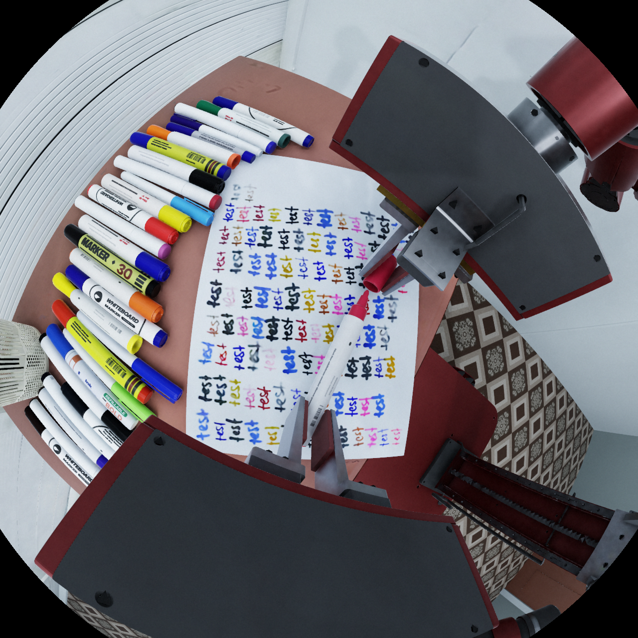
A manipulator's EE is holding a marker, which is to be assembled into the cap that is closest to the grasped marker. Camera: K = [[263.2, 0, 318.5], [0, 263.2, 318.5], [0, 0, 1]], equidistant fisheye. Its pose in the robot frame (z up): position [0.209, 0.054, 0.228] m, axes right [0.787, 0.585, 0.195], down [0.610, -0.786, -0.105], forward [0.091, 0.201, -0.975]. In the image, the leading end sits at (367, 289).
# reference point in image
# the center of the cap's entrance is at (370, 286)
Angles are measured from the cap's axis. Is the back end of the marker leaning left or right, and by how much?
Right, 11°

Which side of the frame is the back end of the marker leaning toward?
Right

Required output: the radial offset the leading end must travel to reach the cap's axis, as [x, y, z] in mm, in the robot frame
[1.4, 0.0, -4.7]

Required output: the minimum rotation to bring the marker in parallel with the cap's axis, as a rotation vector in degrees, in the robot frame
[3, 0, -10]

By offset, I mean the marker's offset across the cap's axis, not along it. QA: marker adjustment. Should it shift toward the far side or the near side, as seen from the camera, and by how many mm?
Far side, 5 mm

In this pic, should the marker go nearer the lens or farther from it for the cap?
Farther

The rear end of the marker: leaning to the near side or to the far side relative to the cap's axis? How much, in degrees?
Near side, 1°

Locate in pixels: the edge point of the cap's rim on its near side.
(372, 283)

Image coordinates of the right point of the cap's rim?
(377, 291)

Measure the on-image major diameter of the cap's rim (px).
17 px

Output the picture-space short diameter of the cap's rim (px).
7 px

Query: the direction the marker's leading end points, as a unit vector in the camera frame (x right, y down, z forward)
[0.43, -0.88, 0.22]

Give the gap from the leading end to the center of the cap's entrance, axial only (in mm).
6 mm

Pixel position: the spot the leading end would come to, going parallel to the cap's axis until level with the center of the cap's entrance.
(371, 284)

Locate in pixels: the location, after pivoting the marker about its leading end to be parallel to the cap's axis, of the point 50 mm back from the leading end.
(331, 340)
